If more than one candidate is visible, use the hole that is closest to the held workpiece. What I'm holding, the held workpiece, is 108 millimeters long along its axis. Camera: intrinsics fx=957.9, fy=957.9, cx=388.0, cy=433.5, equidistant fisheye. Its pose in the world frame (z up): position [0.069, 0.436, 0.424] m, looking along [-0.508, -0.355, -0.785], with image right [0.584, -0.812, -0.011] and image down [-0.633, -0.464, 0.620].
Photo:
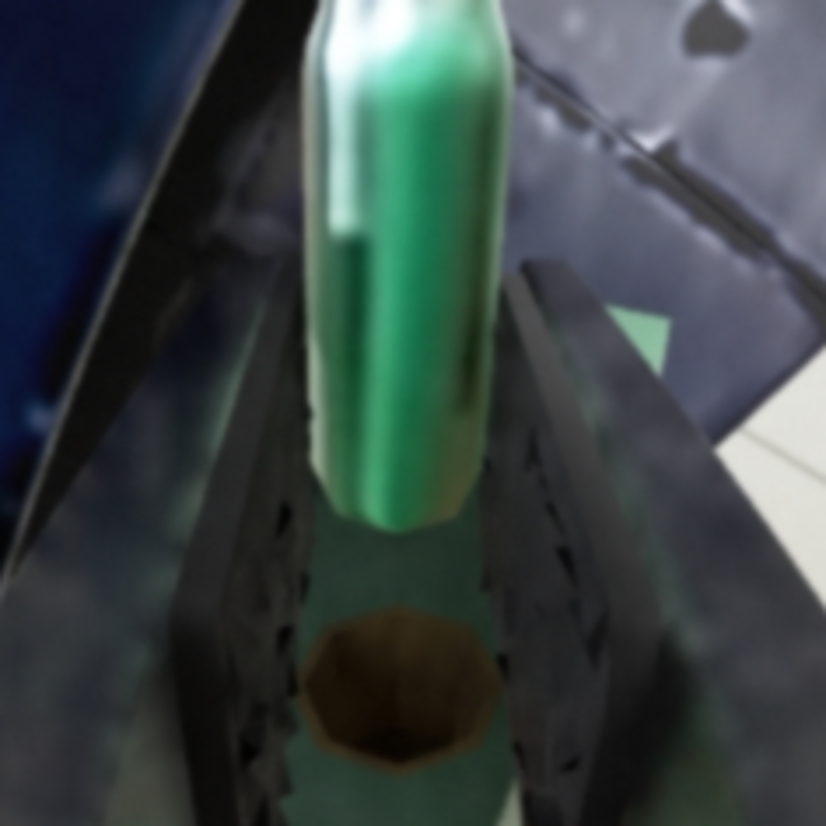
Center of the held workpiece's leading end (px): (396, 485)
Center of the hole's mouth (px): (397, 684)
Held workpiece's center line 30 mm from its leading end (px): (406, 149)
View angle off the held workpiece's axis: 47 deg
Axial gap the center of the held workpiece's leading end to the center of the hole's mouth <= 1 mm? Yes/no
No
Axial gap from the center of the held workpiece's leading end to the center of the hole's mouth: 25.4 mm
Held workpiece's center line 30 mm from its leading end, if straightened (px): (394, 145)
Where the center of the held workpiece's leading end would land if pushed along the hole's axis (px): (397, 670)
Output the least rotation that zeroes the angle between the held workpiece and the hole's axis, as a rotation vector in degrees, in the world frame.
[-1, 1, 2]
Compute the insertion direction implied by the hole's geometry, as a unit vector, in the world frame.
[-0.81, -0.59, 0.00]
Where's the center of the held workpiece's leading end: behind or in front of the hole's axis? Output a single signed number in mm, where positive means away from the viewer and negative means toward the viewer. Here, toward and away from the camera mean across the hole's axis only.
+1.9
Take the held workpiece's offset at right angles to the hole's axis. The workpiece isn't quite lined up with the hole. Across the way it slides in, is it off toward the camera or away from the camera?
away
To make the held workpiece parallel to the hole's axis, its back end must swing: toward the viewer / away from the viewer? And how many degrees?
Away, 2 deg
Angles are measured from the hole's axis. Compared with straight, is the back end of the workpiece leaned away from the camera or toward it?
Toward the camera
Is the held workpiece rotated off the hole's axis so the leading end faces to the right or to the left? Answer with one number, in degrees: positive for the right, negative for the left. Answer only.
-2
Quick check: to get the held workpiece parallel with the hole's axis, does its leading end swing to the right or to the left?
Right
